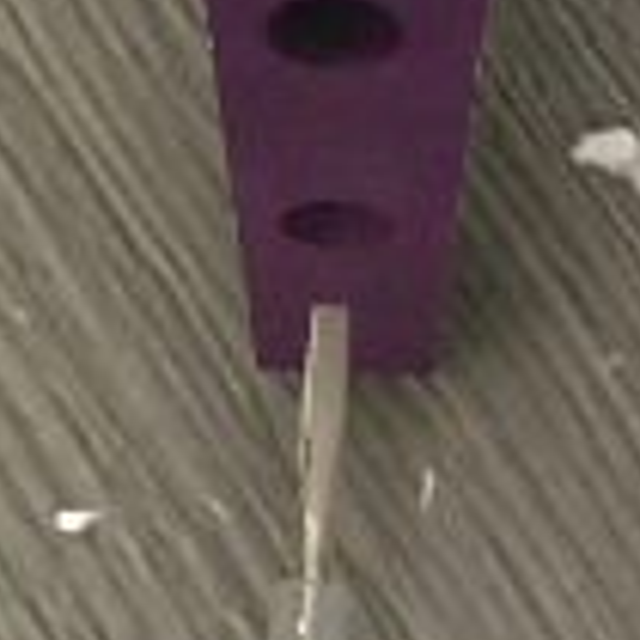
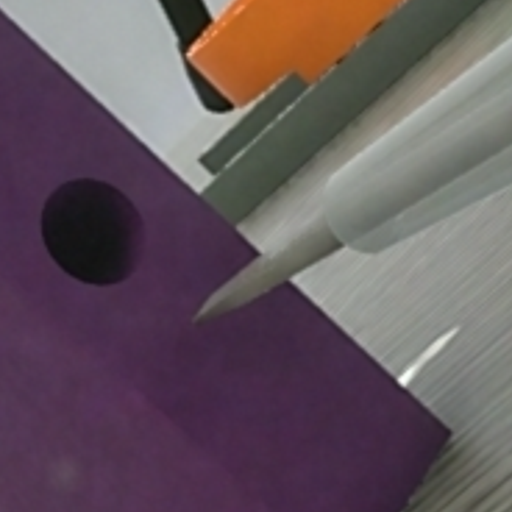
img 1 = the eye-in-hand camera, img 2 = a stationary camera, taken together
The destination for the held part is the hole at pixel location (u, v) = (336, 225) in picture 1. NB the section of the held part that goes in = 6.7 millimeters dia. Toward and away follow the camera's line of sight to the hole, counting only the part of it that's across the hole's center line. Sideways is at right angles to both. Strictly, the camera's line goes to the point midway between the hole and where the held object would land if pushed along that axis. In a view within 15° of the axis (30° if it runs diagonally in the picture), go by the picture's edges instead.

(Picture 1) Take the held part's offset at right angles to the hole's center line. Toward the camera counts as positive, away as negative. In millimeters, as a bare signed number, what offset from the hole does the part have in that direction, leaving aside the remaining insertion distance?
-9.8
